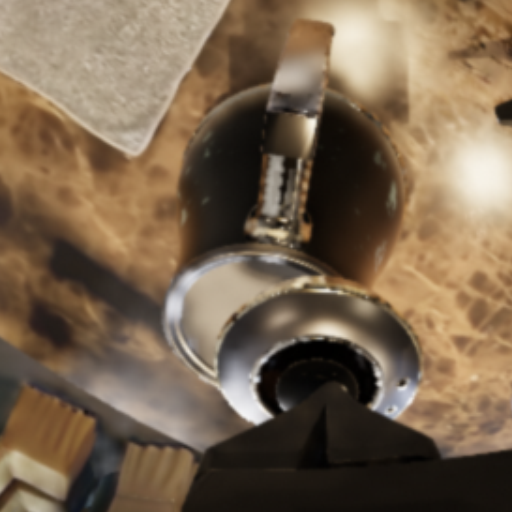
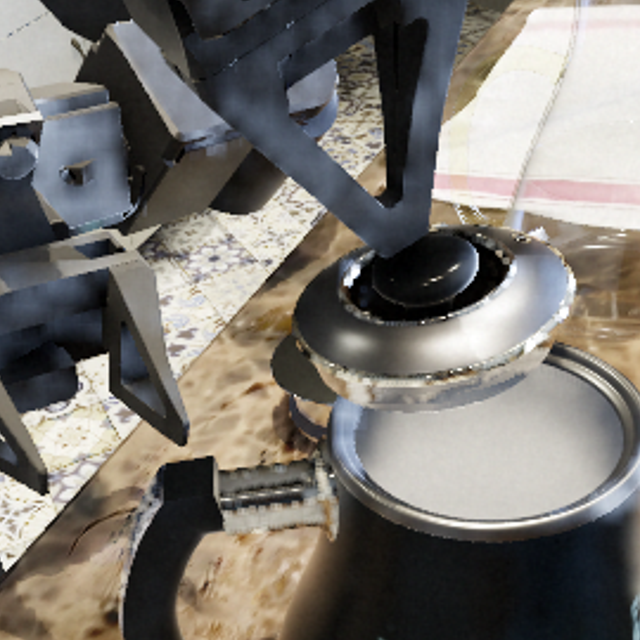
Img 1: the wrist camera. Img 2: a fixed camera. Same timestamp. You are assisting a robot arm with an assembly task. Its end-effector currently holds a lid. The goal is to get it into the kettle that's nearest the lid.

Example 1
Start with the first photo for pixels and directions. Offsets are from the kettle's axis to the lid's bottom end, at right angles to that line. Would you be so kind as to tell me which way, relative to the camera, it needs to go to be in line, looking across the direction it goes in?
Away from the camera

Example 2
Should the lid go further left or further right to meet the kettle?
left

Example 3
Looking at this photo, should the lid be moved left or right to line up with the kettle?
It should be moved left.

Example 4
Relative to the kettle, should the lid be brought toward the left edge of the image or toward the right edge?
It should be brought toward the left edge.

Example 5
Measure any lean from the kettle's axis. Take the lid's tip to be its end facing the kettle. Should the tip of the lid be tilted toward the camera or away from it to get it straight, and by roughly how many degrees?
Toward the camera, 6°
